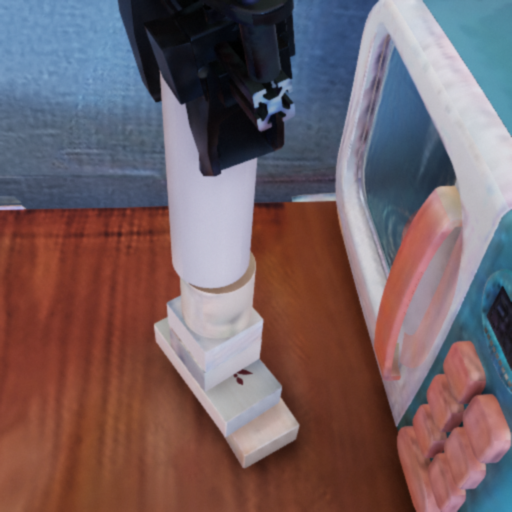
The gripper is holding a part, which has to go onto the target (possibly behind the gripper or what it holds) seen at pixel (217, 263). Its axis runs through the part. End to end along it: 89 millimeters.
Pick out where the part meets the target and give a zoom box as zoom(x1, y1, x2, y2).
zoom(130, 160, 300, 330)
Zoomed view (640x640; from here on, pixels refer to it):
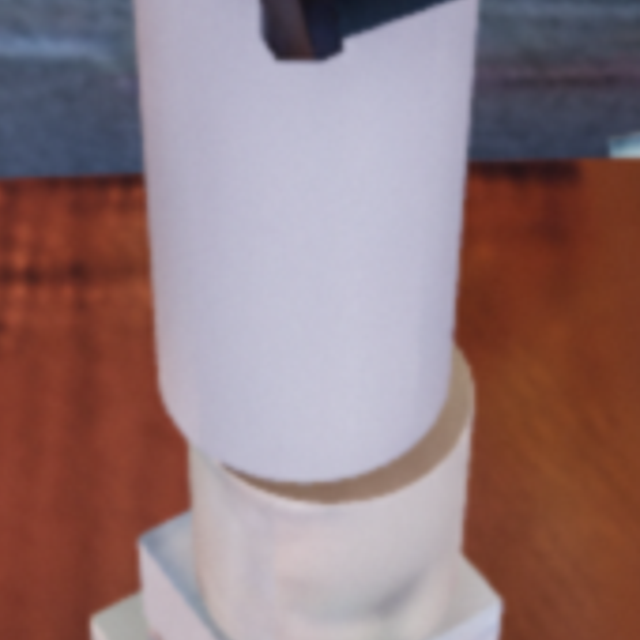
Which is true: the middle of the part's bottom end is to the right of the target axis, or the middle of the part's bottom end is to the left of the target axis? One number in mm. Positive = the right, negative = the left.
-3
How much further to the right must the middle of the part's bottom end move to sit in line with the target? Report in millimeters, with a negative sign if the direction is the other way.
3
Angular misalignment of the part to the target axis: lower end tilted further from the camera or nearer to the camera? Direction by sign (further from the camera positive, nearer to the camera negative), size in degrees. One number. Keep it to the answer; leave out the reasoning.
-1
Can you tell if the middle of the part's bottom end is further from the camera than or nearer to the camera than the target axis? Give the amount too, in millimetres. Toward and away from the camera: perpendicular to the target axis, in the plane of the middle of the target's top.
2 mm further
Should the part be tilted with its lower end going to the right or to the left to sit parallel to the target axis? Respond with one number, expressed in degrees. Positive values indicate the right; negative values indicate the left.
0
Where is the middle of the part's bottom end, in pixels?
[304, 371]
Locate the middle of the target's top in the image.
[330, 390]
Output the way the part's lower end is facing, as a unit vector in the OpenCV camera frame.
[-0.06, 0.67, 0.74]
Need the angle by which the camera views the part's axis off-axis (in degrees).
42
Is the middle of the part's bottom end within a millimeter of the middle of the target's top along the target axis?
yes
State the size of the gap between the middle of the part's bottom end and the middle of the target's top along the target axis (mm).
0
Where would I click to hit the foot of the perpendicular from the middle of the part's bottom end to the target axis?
[330, 388]
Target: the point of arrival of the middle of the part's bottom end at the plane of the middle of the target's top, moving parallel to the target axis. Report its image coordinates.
[304, 374]
